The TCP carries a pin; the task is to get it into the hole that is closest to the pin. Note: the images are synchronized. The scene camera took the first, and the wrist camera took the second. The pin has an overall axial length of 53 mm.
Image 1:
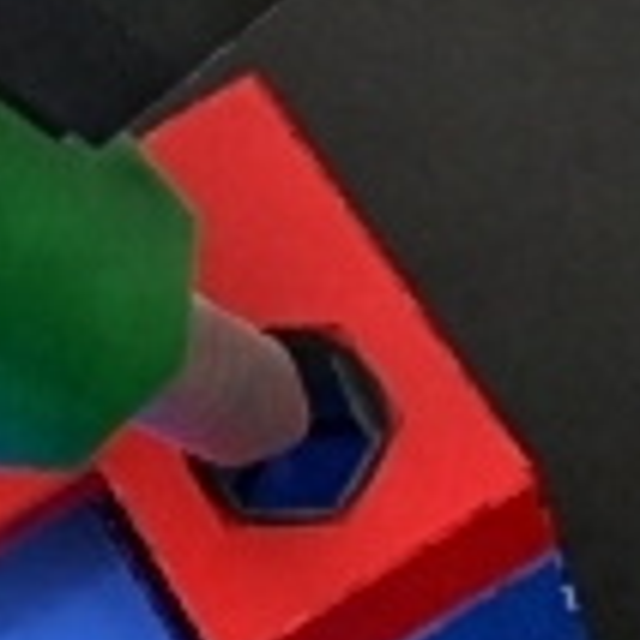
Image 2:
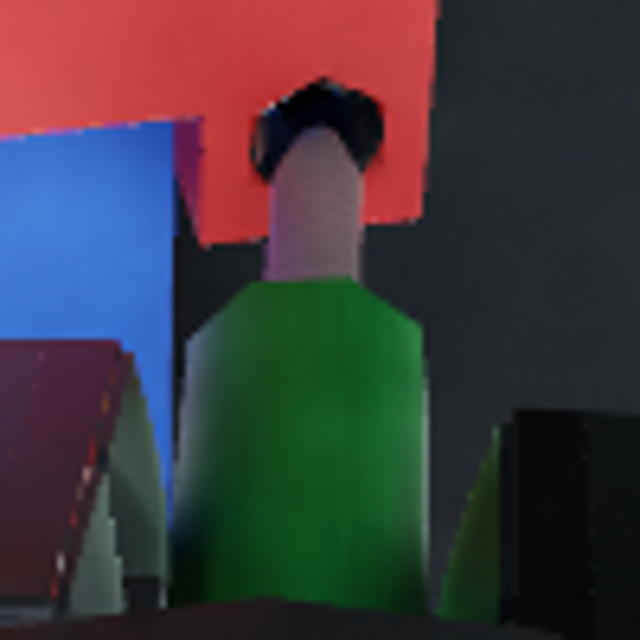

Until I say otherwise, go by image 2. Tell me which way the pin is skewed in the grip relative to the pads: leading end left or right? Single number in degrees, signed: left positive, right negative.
0
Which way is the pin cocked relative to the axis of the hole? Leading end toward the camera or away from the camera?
away
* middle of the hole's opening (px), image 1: (282,425)
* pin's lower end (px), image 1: (280,419)
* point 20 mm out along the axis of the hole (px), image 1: (199,251)
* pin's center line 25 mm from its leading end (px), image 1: (23,287)
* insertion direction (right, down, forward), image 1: [0.29, 0.52, 0.80]
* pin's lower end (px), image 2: (319,142)
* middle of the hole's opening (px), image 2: (317,141)
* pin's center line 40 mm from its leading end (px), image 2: (301,541)
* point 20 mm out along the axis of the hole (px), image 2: (394,319)
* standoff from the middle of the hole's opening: 0.3 mm
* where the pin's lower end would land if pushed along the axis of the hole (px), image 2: (317,139)
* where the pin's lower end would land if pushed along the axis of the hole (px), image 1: (281,422)
